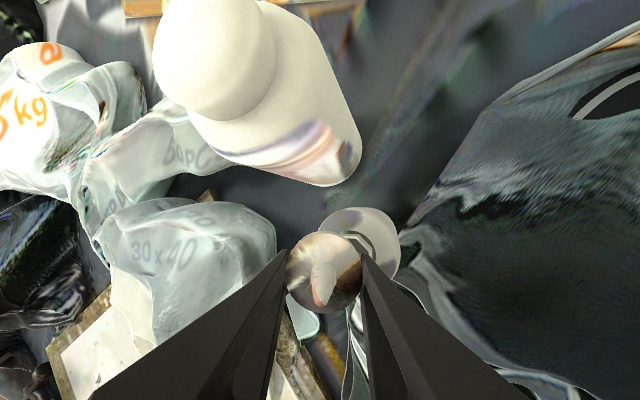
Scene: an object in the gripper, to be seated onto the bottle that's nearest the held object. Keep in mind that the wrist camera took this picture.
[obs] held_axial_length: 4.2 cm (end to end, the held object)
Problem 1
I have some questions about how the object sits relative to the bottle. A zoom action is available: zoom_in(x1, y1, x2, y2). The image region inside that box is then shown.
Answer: zoom_in(220, 150, 420, 350)
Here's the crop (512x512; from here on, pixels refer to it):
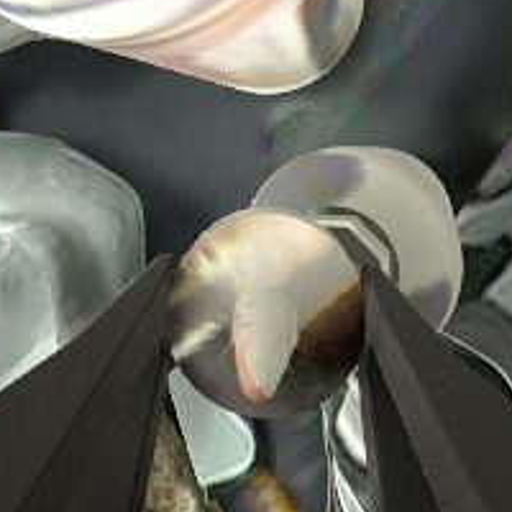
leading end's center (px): (267, 296)
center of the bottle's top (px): (326, 279)
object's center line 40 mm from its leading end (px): (258, 381)
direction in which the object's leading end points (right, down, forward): [0.05, 0.02, 1.00]
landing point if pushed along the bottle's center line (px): (298, 268)
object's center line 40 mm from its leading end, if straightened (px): (184, 372)
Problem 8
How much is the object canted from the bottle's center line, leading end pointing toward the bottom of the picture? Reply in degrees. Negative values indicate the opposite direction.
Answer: -1
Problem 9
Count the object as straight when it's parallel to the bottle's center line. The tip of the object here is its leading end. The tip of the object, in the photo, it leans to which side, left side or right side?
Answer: left
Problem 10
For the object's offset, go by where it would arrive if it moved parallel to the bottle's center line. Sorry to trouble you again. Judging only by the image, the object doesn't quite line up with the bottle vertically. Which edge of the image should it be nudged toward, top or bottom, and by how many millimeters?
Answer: Bottom, 2.4 mm
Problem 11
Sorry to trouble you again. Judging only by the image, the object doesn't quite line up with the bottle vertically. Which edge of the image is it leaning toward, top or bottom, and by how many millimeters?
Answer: Top, 2.4 mm
